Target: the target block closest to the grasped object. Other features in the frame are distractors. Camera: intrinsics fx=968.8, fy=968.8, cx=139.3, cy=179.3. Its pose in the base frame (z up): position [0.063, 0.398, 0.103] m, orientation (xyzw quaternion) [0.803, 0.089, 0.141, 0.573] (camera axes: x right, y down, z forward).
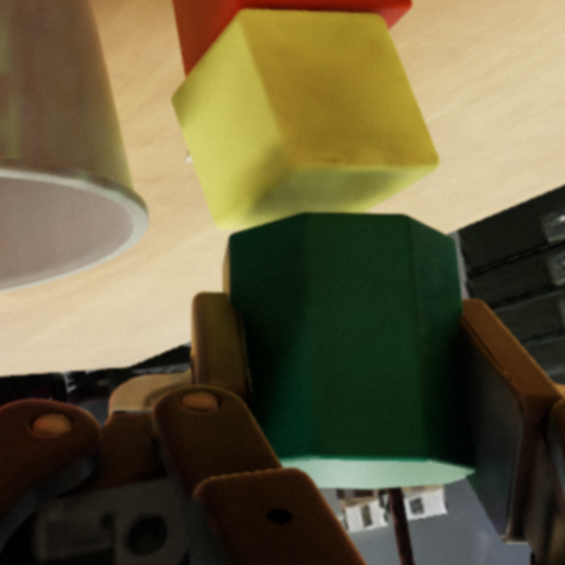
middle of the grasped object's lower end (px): (333, 250)
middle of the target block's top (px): (322, 203)
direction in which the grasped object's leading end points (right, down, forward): [0.02, -0.92, 0.40]
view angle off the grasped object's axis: 71°
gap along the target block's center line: 8.8 mm
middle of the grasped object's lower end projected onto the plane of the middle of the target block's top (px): (324, 202)
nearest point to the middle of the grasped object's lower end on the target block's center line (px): (332, 251)
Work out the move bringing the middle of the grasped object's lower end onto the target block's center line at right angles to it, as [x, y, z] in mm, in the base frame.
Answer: [0.1, -0.7, 0.0]
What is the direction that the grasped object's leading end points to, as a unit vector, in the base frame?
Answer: [0.17, -0.05, -0.98]
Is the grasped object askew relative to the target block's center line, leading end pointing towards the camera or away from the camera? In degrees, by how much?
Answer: 7° away
